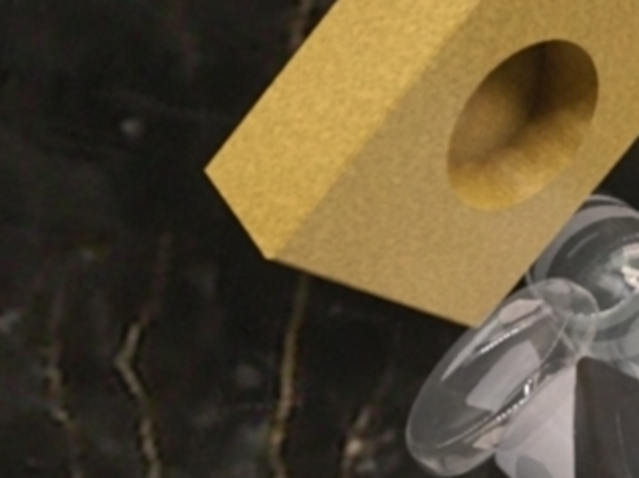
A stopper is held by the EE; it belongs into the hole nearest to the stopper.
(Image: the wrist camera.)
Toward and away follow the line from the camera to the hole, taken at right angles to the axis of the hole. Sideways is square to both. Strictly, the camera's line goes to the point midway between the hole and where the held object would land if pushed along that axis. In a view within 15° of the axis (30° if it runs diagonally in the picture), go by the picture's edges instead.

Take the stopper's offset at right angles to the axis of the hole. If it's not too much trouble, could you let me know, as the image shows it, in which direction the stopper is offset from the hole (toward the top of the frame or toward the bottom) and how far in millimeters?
Toward the bottom of the frame, 35.3 mm
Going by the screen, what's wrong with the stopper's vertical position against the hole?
It's low
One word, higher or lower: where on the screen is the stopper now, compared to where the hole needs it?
lower
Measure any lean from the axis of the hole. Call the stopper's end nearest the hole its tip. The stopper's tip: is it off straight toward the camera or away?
Toward, by 6°.
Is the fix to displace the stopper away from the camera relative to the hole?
Yes
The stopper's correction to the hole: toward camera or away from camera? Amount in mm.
Away from camera, 10.4 mm.
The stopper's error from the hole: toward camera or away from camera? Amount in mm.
Toward camera, 10.4 mm.
